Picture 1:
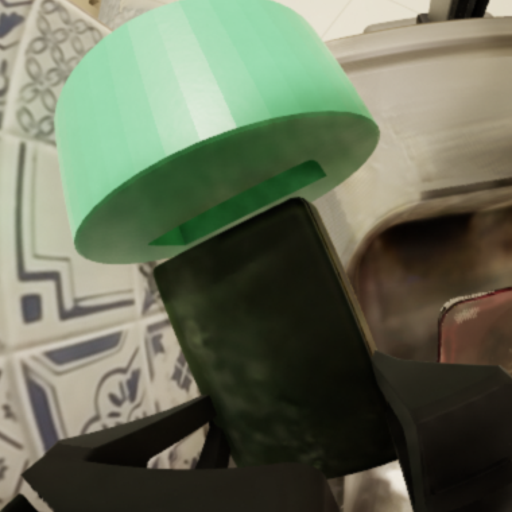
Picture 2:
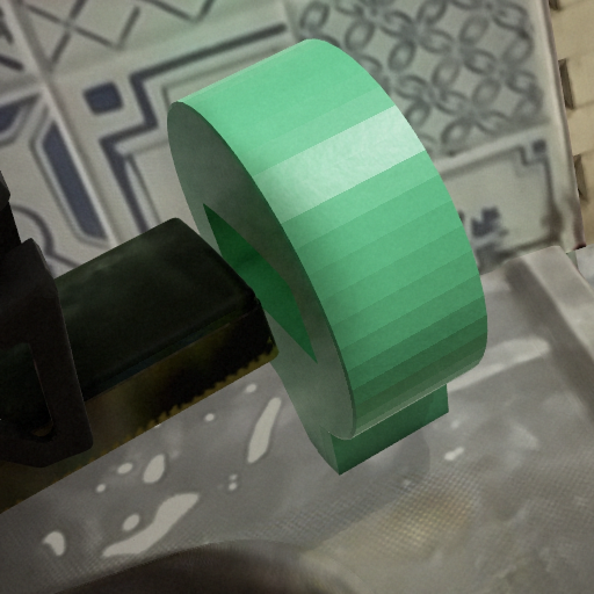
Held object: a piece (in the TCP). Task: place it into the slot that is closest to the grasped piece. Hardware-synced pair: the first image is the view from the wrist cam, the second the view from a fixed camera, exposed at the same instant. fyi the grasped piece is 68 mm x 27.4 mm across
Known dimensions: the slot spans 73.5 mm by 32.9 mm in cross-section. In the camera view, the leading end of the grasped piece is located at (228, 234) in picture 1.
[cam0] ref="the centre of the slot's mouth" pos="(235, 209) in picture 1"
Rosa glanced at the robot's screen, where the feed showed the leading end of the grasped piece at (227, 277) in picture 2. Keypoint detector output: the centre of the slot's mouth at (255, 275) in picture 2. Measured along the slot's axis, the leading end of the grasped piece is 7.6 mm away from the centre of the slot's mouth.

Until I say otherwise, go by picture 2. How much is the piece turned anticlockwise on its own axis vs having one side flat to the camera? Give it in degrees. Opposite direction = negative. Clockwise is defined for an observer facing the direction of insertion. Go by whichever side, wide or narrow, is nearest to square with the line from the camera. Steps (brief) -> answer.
Across its leading end, its midline runs from (214, 244) to (239, 308)
Square to the camera, that would run from (207, 241) to (246, 312)
So it's rolled about 32° clockwise
Answer: -32
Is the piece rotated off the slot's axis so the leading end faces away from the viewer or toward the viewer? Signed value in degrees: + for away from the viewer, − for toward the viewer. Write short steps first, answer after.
If it were straight, the piece would be seen about 80° from end-on
It's seen about 79° from end-on
Its tail end leans 80 - 79 = 1° toward the viewer, so its leading end points away from the viewer
Answer: 1
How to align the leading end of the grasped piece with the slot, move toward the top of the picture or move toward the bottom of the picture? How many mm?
Down, 3.7 mm
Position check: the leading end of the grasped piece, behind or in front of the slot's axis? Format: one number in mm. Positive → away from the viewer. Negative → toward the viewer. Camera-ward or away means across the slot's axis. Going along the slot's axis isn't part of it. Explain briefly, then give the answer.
Picture 2: leading end at (227, 277), slot at (255, 275)
Picture 1: leading end at (228, 234), slot at (235, 209)
Let g be the gap along the axis, d the offset away from picture 2's camera, and s the offset downward in picture 2
s ≈ -3.7 mm
In picture 2 it looks 8.5 mm out along the axis: 0.98 g + 0.2 d = 8.5
In picture 1 it looks -6.2 mm across the axis (right is positive): -0.61 d + 0.79 s = -6.2
Solving: g = 7.6 mm, d = 5.4 mm
Answer: 5.4
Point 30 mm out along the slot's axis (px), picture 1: (264, 282)
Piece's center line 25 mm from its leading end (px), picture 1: (252, 293)
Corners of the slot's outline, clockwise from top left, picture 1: (140, 245), (313, 155), (327, 175), (185, 245)
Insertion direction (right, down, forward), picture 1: [-0.36, -0.90, 0.22]
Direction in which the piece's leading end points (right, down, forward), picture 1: [-0.38, -0.90, 0.23]
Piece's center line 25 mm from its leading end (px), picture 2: (160, 313)
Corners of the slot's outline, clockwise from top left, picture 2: (198, 195), (288, 281), (318, 365), (227, 271)
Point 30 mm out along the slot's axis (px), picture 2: (174, 317)
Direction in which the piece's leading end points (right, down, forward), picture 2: [0.85, -0.47, 0.24]
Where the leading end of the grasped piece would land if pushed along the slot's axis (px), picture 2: (247, 266)
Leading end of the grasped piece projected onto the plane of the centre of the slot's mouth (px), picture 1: (221, 216)
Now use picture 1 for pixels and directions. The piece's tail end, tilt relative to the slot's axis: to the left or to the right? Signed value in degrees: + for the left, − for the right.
-1
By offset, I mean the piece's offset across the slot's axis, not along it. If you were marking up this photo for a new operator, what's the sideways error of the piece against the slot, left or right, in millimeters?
Left, 6.2 mm
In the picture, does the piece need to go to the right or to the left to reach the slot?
It needs to go to the right.
